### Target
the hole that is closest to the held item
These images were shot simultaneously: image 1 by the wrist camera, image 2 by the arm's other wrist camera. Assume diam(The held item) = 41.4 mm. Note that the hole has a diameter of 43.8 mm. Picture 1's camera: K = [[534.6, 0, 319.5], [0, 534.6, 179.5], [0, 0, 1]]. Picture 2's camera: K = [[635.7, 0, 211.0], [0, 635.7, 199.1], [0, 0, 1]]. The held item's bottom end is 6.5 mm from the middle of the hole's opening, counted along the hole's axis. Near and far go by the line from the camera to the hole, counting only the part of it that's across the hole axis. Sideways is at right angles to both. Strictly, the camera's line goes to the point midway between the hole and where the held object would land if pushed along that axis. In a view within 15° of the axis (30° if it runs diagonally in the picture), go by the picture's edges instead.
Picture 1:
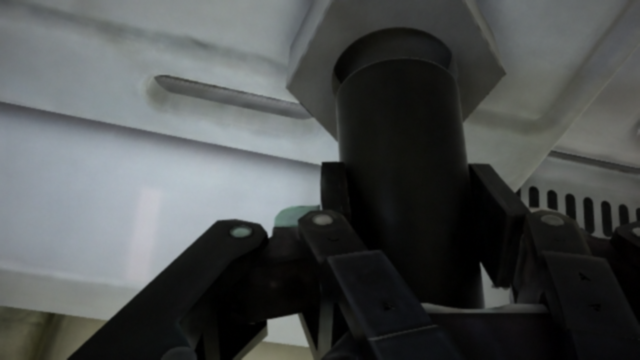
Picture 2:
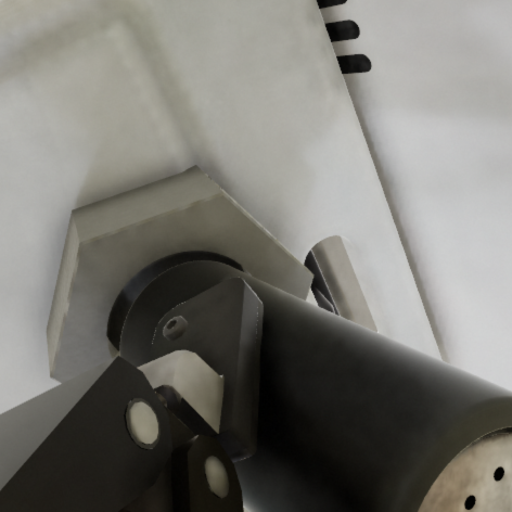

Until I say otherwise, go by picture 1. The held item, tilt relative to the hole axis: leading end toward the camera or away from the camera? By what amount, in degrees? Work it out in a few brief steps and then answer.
Leading end at [396, 94]
50 mm back along its center line: [407, 231]
If it were straight, that would be at [407, 209]
The difference has a component of 26.1 px away from the camera
At about 2.09 px/mm, that's 26.1 / 2.09 = 12.5 mm
Its tail end leans asin(12.5 / 50) = 14° that way, so its leading end points toward the camera
=> toward, 14°
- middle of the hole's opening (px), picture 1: [393, 82]
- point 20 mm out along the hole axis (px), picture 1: [397, 121]
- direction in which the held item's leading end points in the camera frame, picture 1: [-0.01, -0.89, 0.46]
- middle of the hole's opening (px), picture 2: [187, 325]
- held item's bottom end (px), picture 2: [193, 336]
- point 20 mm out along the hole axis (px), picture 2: [208, 365]
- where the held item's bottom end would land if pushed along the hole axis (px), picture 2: [187, 324]
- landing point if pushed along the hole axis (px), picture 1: [394, 82]
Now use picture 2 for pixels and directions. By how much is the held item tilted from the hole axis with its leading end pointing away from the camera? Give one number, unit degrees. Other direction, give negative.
6
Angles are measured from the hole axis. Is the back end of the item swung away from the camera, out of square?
No
